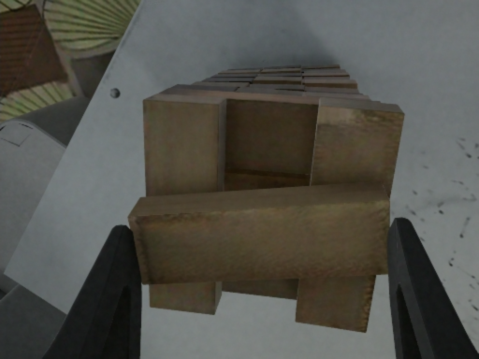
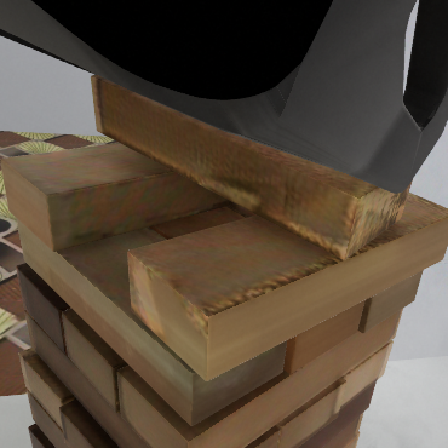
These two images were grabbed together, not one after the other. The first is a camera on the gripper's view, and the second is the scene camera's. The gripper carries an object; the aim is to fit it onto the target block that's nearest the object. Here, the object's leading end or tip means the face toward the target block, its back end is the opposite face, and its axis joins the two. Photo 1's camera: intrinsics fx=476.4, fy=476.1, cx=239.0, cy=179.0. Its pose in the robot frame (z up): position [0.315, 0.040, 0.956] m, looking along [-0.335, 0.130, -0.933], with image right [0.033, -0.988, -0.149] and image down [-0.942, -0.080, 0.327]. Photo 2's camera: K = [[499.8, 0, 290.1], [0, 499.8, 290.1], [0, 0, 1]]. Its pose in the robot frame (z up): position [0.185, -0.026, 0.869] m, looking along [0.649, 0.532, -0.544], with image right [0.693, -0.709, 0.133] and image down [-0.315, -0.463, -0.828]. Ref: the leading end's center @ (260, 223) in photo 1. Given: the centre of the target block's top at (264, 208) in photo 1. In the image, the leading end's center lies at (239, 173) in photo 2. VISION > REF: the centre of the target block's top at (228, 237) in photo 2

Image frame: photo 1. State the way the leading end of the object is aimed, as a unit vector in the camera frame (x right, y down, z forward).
[0.09, -0.38, 0.92]
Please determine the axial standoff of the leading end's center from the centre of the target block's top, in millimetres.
15.5 mm
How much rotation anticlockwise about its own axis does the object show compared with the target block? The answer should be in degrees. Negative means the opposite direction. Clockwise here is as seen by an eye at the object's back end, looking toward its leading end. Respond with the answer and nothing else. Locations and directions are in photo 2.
+8
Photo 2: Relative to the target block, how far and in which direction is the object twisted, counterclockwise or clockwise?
It's twisted 8° counterclockwise.
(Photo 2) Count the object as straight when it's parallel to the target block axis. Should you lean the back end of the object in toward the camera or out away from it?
away
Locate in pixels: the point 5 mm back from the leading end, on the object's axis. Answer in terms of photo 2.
(241, 151)
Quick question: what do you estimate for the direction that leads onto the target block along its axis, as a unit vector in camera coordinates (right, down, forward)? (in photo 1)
[0.15, -0.33, 0.93]
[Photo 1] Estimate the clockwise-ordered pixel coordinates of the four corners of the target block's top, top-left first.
(224, 171), (310, 178), (304, 243), (222, 235)
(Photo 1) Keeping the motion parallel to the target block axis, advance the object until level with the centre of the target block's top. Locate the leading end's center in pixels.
(265, 203)
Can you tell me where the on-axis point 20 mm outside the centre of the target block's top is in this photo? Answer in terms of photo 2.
(235, 153)
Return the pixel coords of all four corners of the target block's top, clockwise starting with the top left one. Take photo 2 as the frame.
(153, 225), (228, 205), (303, 249), (229, 278)
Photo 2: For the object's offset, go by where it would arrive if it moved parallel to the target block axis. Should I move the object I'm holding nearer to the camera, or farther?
I should move it nearer.
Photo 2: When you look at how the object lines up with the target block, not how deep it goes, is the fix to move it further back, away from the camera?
No
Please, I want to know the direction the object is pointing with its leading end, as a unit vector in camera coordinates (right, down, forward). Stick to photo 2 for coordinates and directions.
[-0.14, 0.78, 0.61]
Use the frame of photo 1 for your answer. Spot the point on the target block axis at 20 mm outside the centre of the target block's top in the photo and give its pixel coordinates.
(257, 234)
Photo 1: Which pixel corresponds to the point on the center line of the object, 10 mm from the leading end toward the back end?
(258, 240)
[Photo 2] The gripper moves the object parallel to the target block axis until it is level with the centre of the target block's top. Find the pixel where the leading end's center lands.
(234, 236)
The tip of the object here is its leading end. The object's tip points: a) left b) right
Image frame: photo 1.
a
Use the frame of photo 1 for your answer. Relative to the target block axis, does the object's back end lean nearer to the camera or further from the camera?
Further
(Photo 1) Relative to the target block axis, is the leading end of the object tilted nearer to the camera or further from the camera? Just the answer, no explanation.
Nearer
